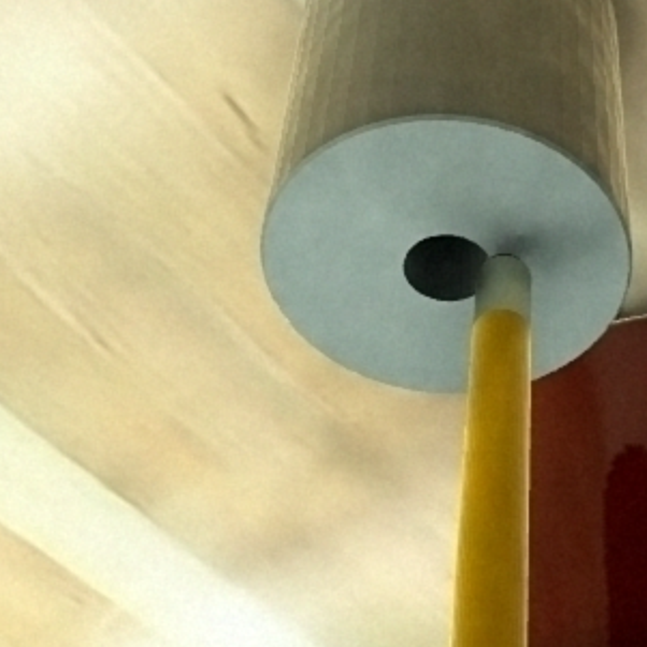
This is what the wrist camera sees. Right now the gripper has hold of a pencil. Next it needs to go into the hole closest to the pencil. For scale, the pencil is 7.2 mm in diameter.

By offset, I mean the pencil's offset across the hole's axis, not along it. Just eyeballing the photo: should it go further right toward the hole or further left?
It should go further left.
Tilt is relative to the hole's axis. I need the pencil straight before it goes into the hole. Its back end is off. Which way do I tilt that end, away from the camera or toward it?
Away from the camera.
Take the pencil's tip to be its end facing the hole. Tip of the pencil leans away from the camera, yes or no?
Yes
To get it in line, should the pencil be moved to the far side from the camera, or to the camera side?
To the far side from the camera, 2.9 mm.
